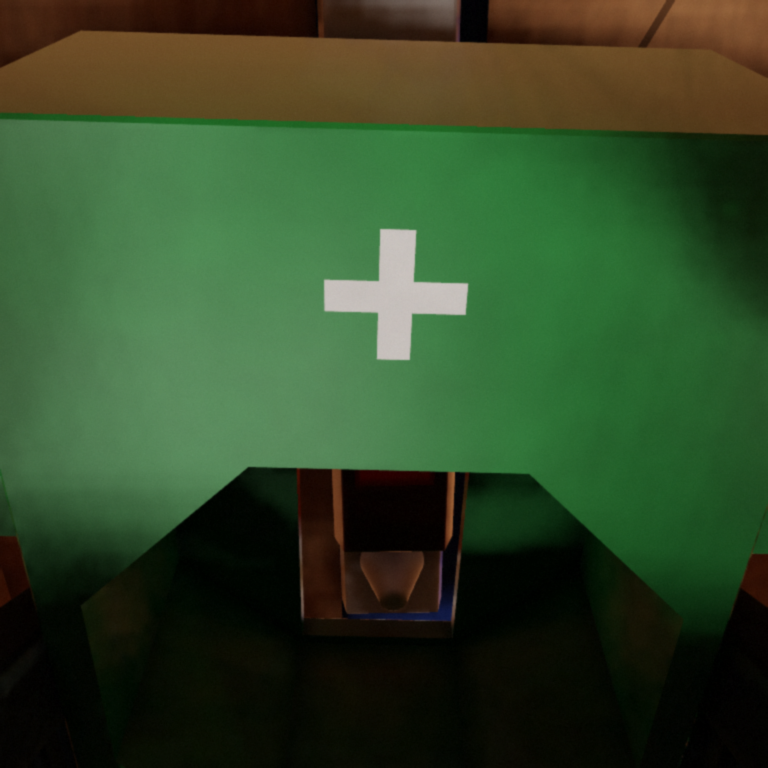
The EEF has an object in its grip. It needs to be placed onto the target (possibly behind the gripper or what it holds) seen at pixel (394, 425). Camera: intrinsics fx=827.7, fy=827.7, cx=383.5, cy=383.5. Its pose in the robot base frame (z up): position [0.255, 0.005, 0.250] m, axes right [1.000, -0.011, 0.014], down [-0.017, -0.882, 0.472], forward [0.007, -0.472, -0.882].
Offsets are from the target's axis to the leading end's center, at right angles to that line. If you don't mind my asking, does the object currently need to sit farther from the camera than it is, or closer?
closer
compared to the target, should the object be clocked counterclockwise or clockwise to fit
counterclockwise
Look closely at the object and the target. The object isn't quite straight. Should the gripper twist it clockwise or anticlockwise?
anticlockwise
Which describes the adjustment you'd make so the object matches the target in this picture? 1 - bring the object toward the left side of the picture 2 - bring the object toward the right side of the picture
2
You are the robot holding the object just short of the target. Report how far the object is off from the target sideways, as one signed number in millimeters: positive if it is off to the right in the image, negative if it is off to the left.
-1.8 mm
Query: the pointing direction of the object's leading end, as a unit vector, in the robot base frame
[0.02, 0.05, -1.00]
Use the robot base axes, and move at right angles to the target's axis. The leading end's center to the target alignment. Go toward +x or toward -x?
+x
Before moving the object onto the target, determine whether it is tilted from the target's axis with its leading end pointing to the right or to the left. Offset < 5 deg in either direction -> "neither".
neither
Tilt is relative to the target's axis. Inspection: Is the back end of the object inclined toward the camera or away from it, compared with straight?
The back end is inclined 3° away from the camera.
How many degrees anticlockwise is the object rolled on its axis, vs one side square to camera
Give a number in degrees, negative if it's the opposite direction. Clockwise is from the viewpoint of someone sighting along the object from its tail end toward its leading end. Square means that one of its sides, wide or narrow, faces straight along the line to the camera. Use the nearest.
-1
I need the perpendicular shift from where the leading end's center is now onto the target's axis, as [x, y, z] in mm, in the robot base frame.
[1.7, 3.7, 0.0]
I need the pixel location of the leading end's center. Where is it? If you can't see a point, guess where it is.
x=382, y=476
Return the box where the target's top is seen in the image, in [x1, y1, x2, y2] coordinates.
[328, 267, 461, 555]
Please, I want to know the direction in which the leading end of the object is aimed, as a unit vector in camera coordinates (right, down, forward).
[0.00, -0.51, 0.86]
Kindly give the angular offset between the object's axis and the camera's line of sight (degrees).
37 deg
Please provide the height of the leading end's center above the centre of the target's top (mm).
6.0 mm
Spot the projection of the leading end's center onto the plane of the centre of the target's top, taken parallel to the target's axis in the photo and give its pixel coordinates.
x=381, y=450
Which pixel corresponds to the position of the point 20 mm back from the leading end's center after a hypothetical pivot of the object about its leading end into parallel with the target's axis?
x=384, y=589
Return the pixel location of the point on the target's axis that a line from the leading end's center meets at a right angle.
x=395, y=451
